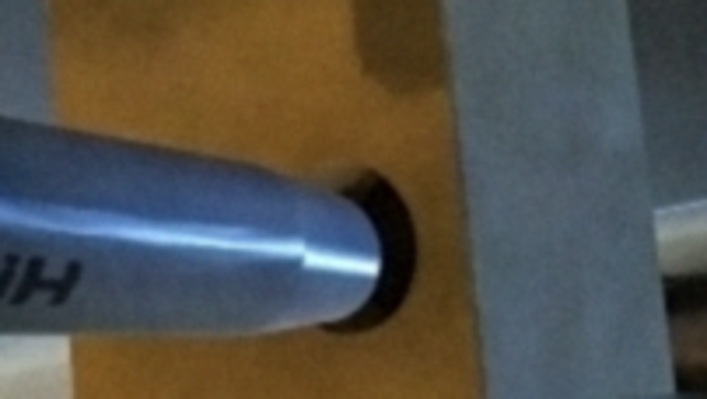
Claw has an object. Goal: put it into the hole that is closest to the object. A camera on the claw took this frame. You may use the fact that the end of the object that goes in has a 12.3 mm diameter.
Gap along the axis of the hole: 13 mm
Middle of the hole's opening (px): (341, 246)
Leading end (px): (329, 257)
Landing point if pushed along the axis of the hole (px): (420, 256)
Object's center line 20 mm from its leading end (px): (161, 240)

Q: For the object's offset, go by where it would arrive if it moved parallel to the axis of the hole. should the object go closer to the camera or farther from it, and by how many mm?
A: farther from the camera, 7 mm
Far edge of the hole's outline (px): (270, 247)
